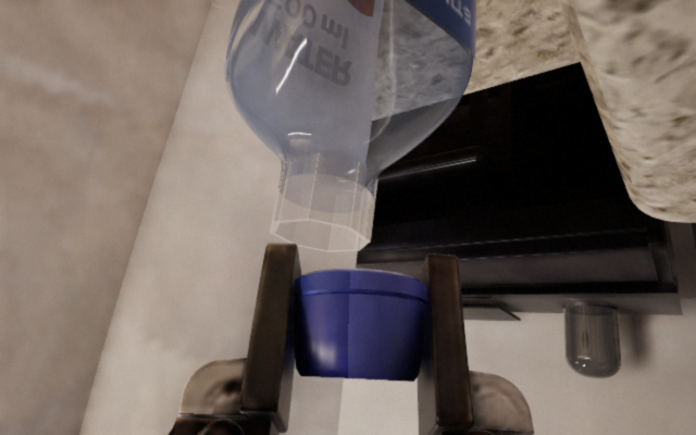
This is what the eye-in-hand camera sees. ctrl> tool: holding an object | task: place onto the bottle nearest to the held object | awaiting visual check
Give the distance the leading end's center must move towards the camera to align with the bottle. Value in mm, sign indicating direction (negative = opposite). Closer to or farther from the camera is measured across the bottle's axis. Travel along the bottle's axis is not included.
-3
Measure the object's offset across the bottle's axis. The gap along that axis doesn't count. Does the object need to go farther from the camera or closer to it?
Farther from the camera, by 3 mm.
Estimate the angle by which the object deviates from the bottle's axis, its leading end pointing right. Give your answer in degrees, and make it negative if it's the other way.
-5
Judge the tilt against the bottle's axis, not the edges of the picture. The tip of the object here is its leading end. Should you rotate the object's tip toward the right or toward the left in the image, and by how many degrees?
Toward the right, 5°
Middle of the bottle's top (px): (319, 237)
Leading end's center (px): (360, 282)
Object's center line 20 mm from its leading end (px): (357, 371)
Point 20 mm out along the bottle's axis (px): (306, 316)
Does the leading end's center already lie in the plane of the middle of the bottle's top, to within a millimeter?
No
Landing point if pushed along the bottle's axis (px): (365, 239)
